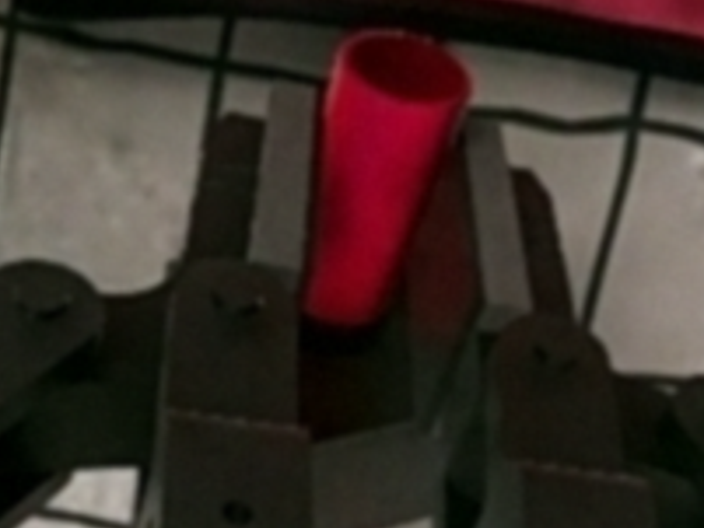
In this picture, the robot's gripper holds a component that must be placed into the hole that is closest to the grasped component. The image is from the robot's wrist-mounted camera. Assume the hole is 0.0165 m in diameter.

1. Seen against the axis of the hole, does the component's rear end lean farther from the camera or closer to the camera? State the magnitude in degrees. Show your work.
Leading end at (335, 292)
30 mm back along its center line: (393, 113)
If it were straight, that would be at (391, 125)
The difference has a component of 12.8 px farther from the camera
At about 5.1 px/mm, that's 12.8 / 5.1 = 2.5 mm
Its rear end leans asin(2.5 / 30) = 5° that way, so its leading end points closer to the camera
Final answer: Farther, 5°

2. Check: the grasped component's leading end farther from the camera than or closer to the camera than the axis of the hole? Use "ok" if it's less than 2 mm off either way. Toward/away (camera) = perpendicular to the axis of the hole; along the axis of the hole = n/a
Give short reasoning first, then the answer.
Leading end at (335, 292), hole at (331, 309)
Gap along the axis ≈ 3.1 mm
Pushed straight in, it lands at (330, 307)
Its miss has a component of 1.3 px farther from the camera
Scale that way ≈ 5.32 px/mm
Offset = 1.3 / 5.32 = 0.2 mm
Final answer: ok

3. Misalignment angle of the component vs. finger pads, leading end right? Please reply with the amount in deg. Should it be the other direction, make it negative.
0

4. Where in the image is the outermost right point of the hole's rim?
(391, 328)

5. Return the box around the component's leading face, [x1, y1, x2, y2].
[283, 257, 387, 330]

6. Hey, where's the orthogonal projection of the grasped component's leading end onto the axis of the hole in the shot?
(337, 294)
